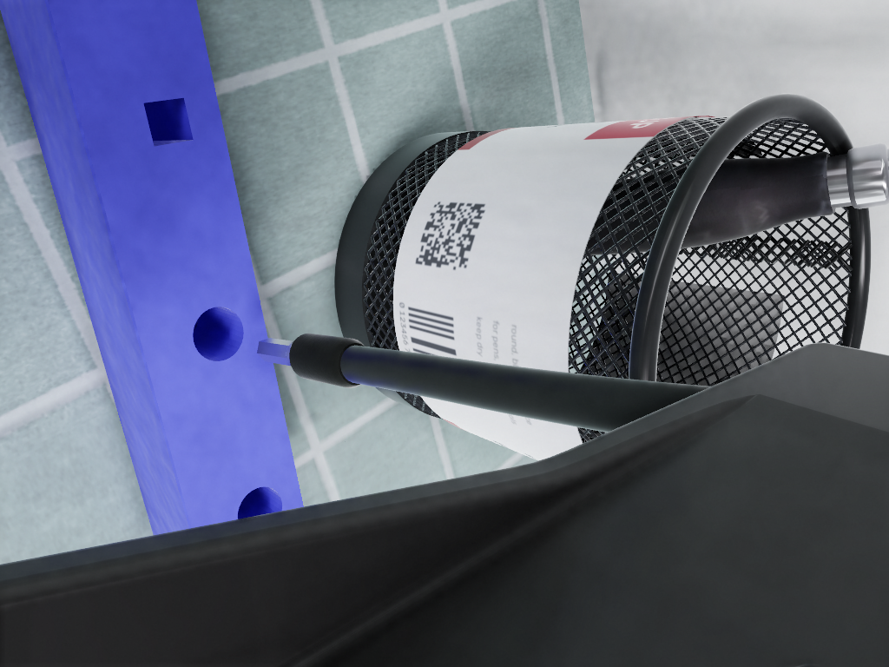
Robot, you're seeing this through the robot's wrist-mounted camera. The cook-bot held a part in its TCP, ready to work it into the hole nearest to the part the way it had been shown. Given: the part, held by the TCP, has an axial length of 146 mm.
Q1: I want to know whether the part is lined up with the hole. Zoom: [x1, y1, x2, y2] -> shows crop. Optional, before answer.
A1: [170, 190, 390, 410]
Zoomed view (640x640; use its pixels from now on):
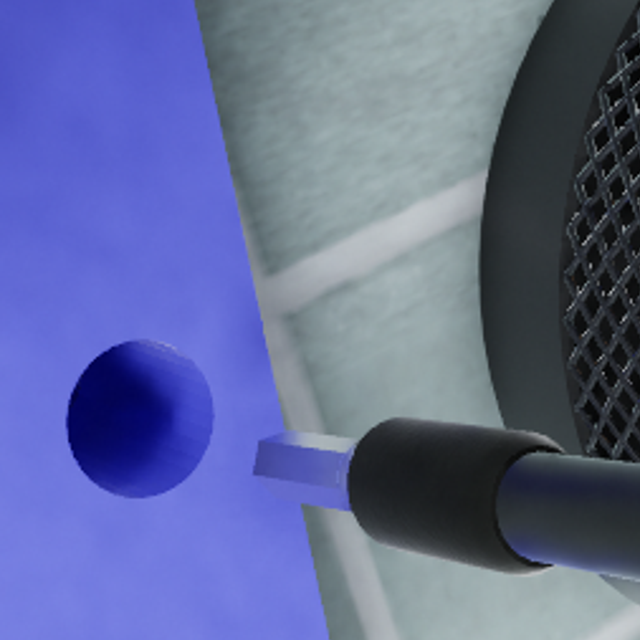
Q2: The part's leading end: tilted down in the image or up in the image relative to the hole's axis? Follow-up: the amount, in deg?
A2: Down, 6.0°
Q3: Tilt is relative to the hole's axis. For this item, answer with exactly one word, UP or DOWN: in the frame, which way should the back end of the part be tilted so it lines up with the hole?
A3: DOWN
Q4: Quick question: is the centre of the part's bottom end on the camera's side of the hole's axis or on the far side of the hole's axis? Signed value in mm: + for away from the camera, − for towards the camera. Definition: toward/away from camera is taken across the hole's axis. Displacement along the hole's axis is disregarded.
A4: 5
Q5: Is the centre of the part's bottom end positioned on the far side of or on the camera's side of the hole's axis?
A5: Far side
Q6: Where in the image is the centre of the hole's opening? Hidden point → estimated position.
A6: (141, 419)
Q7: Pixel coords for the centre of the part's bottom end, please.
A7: (276, 463)
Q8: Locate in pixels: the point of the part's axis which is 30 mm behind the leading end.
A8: (528, 498)
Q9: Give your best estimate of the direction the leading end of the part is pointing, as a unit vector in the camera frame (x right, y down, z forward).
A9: [-0.64, -0.05, 0.77]
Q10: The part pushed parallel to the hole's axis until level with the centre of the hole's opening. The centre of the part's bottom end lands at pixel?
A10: (209, 437)
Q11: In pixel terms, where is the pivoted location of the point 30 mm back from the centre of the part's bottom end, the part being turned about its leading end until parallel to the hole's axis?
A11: (544, 566)
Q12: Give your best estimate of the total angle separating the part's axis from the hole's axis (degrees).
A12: 7.7°
